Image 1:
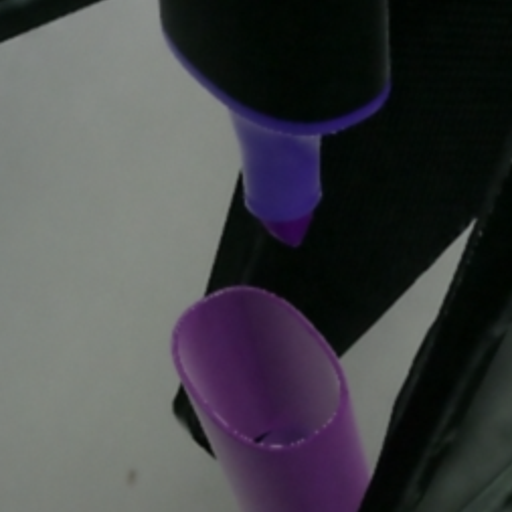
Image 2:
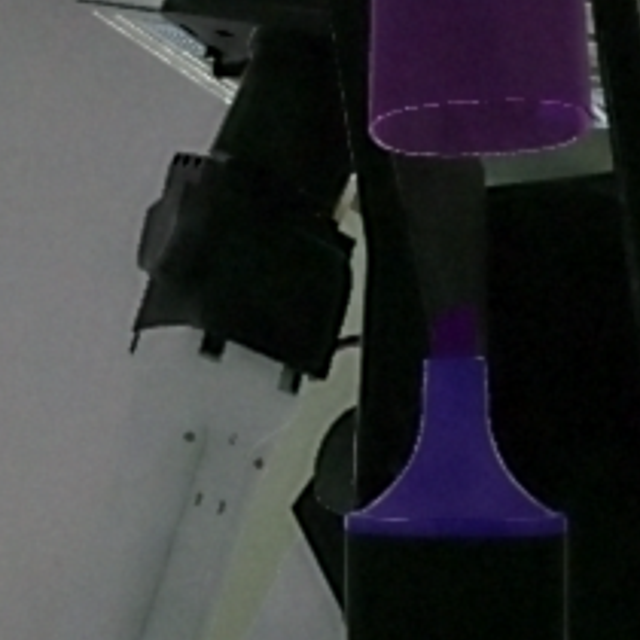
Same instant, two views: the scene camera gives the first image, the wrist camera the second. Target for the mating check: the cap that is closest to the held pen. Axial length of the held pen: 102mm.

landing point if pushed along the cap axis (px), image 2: [453, 152]
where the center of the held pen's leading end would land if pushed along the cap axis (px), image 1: [321, 356]
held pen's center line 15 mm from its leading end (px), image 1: [278, 136]
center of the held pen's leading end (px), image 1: [285, 242]
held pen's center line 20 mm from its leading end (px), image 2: [456, 466]
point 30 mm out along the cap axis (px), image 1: [193, 188]
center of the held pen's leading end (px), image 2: [456, 304]
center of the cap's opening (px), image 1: [256, 365]
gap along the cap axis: 19.9 mm
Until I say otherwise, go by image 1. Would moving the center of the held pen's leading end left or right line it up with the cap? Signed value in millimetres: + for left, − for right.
+7.4
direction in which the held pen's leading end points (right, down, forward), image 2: [0.00, -1.00, -0.01]
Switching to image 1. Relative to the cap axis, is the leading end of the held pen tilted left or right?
left
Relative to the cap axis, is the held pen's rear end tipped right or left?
right
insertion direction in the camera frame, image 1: [0.18, 0.63, 0.76]
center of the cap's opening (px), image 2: [480, 129]
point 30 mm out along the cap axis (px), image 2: [485, 373]
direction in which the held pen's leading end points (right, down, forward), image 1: [0.02, 0.69, 0.72]
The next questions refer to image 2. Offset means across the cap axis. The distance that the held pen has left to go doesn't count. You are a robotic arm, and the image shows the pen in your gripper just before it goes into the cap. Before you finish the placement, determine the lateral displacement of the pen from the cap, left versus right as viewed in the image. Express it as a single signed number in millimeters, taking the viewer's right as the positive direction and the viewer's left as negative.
-3.4 mm
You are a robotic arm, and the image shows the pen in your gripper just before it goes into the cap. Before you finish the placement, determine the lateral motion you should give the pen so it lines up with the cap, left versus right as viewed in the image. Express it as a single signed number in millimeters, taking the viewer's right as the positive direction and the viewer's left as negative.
+3.4 mm
